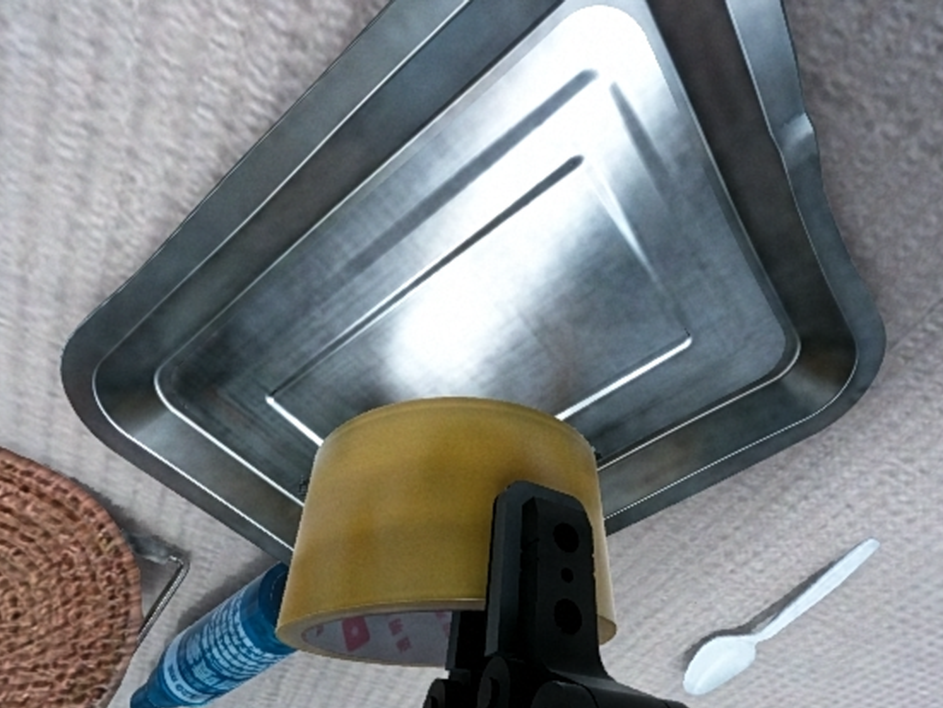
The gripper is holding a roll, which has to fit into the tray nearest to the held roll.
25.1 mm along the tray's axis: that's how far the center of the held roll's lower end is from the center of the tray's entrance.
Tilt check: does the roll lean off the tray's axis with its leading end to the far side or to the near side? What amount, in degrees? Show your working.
Leading end at x=457, y=477
30 mm back along its center line: x=453, y=565
If it were straight, that would be at x=447, y=547
The difference has a component of 22.1 px to the far side
At about 2.21 px/mm, that's 22.1 / 2.21 = 10.0 mm
Its rear end leans asin(10.0 / 30) = 19° that way, so its leading end points to the near side
So: 19 degrees to the near side
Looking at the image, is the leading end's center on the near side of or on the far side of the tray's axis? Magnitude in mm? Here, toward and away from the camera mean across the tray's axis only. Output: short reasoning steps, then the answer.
Leading end at x=457, y=477, tray at x=467, y=390
Gap along the axis ≈ 25.1 mm
Pushed straight in, it lands at x=463, y=431
Its miss has a component of 41.6 px to the far side
Scale that way ≈ 2.22 px/mm
Offset = 41.6 / 2.22 = 18.7 mm
So: 18.7 mm to the far side
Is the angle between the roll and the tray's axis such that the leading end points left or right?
left
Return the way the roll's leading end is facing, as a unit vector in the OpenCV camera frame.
[-0.03, -0.82, 0.57]
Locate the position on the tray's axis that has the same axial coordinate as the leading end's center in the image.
x=460, y=433
